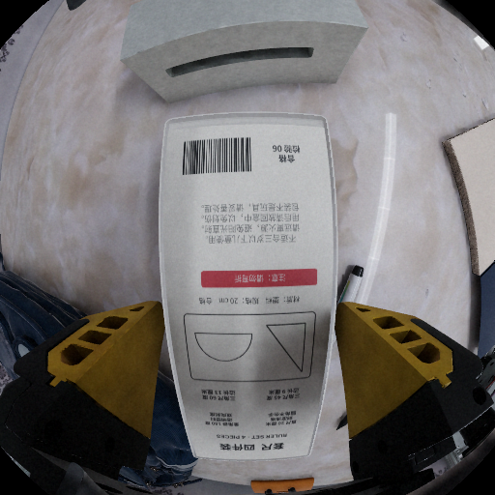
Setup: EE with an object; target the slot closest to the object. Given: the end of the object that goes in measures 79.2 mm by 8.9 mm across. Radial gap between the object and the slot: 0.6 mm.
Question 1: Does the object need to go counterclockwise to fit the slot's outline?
Yes
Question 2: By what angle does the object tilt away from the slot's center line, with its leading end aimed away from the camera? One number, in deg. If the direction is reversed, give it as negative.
9.1
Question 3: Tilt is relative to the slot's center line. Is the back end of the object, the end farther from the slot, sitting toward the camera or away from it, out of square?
Toward the camera
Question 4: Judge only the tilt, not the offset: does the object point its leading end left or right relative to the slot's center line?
right
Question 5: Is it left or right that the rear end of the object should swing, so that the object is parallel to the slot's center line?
right
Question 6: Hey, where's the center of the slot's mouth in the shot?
(238, 57)
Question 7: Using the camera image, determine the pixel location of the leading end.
(246, 114)
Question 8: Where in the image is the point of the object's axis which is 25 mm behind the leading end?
(246, 160)
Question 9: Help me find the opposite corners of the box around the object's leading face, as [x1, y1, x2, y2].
[166, 114, 326, 125]
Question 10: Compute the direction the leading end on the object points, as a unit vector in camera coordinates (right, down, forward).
[-0.01, -1.00, -0.04]
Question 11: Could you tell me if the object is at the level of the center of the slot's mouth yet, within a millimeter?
no
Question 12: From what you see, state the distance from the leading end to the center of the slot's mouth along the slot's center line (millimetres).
37.8
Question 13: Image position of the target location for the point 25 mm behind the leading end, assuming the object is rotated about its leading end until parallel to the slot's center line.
(252, 162)
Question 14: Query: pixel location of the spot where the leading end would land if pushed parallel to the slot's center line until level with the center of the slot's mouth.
(238, 57)
